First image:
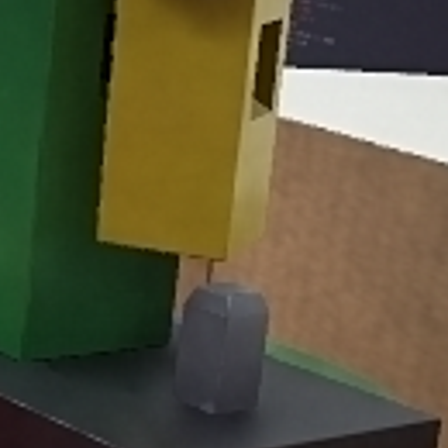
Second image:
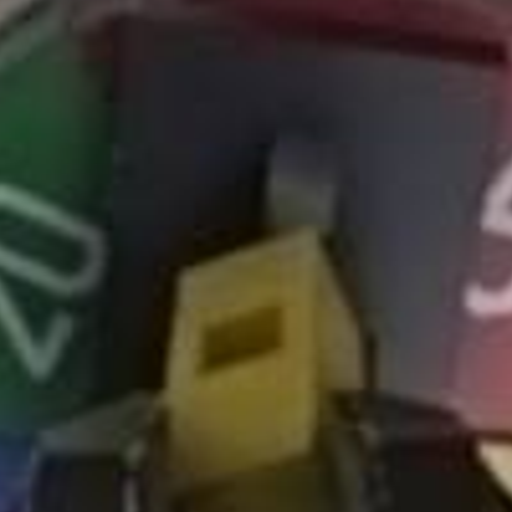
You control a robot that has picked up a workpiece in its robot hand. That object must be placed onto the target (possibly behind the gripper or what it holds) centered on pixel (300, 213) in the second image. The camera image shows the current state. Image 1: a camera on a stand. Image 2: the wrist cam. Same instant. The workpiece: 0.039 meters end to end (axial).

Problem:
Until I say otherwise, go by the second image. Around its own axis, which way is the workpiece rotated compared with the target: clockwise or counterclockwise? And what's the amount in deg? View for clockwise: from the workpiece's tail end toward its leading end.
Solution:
Counterclockwise, 30°
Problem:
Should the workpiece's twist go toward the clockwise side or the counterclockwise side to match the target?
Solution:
clockwise
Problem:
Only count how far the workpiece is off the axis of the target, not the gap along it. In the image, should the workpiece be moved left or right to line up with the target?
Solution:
Right
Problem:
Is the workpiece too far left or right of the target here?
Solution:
left
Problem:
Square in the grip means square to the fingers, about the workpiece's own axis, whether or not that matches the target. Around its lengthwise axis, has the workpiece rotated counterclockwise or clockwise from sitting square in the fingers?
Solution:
Counterclockwise
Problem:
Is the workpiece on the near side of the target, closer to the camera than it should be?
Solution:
No
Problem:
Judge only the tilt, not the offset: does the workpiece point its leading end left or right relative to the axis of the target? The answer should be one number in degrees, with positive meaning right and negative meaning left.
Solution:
-2
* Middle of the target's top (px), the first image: (229, 288)
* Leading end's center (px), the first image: (181, 239)
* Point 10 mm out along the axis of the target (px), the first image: (242, 189)
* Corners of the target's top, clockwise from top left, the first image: (189, 283), (230, 279), (269, 292), (228, 296)
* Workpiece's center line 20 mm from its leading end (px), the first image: (201, 43)
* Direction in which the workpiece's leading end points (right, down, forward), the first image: [-0.07, 0.92, 0.38]
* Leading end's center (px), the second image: (271, 307)
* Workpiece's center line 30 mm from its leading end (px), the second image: (268, 469)
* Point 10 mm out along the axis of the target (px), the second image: (298, 259)
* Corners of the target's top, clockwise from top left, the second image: (276, 183), (333, 191), (325, 243), (268, 235)
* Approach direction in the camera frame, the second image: [0.12, -0.35, 0.93]
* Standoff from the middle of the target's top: 2.9 mm
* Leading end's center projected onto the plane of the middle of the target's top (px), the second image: (272, 293)
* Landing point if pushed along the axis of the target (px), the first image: (178, 266)
